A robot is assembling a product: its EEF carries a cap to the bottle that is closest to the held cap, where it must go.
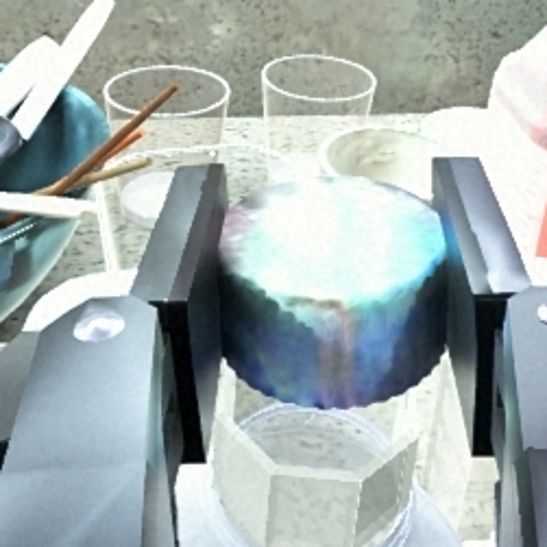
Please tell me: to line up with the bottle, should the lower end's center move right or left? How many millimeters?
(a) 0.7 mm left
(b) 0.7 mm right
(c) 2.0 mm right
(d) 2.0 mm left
a

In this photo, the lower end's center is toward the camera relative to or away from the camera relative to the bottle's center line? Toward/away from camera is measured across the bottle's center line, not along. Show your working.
Lower end at (332, 324), bottle at (319, 394)
Gap along the axis ≈ 3.4 mm
Pushed straight on, it lands at (330, 342)
Its miss has a component of 52.2 px away from the camera
Scale that way ≈ 5.14 px/mm
Offset = 52.2 / 5.14 = 10.2 mm
=> Away

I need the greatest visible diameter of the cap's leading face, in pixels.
232 px

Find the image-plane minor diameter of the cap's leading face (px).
154 px

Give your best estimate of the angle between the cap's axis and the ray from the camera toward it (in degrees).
52°

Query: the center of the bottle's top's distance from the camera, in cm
11.6 cm

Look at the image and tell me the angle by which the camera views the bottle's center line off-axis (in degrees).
46°
